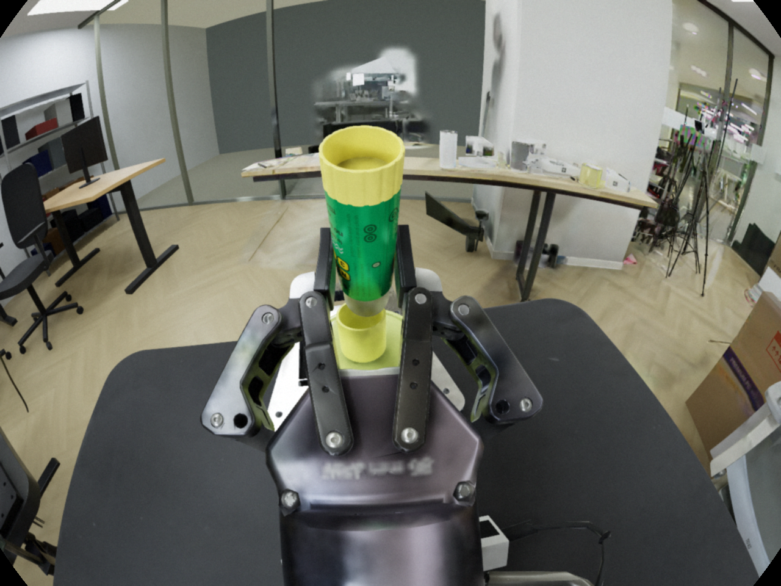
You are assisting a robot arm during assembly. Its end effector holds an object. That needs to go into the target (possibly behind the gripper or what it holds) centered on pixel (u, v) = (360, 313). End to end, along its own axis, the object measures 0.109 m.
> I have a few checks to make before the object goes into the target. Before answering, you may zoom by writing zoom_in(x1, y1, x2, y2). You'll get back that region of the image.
zoom_in(250, 140, 460, 350)
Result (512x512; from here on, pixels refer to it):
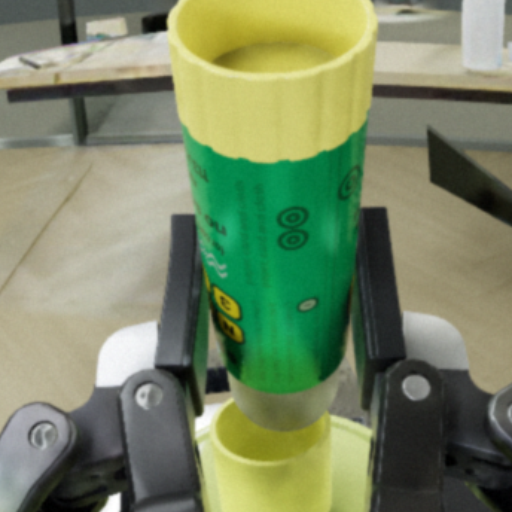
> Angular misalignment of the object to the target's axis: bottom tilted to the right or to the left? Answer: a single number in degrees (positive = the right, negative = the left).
0
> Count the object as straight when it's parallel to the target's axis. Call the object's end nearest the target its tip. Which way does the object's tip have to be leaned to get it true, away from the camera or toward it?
Toward
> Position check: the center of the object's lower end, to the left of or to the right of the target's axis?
right
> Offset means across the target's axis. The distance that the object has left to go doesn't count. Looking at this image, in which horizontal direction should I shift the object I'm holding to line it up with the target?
To the left.
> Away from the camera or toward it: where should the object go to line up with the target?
Toward it
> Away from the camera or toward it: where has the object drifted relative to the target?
Away from it
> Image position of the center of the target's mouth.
(270, 424)
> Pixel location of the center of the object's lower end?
(284, 389)
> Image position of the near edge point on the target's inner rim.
(272, 461)
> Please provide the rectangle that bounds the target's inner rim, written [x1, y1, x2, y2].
[216, 390, 325, 461]
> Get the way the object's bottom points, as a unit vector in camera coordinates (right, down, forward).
[-0.04, 0.50, 0.86]
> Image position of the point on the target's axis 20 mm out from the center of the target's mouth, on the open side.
(265, 359)
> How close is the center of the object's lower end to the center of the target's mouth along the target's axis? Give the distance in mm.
7 mm
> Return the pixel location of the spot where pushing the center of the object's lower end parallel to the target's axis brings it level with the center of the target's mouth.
(285, 409)
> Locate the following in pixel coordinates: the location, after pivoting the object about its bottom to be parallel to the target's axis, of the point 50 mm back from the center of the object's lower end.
(274, 207)
